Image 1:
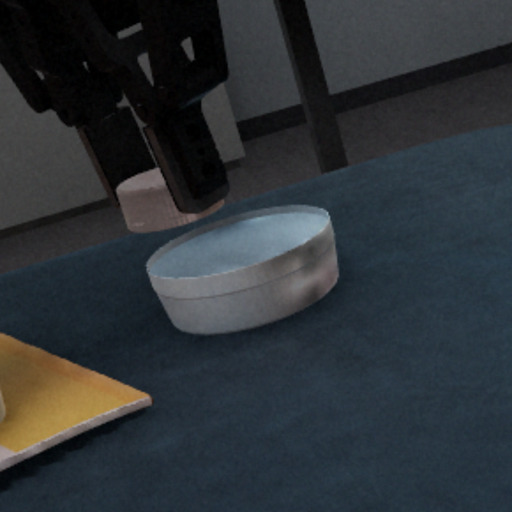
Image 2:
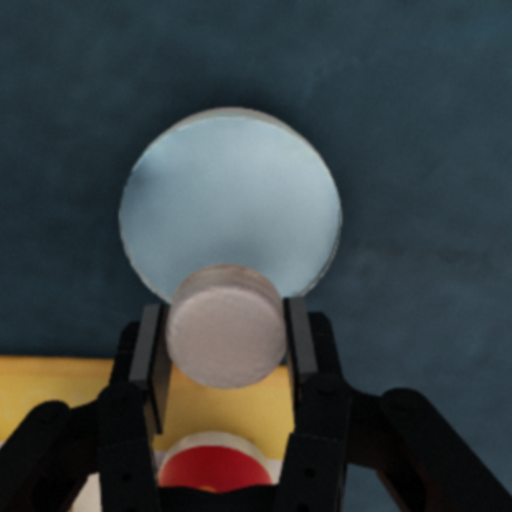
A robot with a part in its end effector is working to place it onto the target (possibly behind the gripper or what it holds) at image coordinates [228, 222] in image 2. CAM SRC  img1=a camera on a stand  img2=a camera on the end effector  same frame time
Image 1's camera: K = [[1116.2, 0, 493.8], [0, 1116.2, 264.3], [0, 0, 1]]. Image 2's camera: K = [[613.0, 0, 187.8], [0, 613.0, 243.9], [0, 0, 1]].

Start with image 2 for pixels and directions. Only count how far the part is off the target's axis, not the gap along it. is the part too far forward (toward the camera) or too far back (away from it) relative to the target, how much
too far back, 23 mm

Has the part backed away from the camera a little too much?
Yes

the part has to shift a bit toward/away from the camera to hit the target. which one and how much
toward, 23 mm
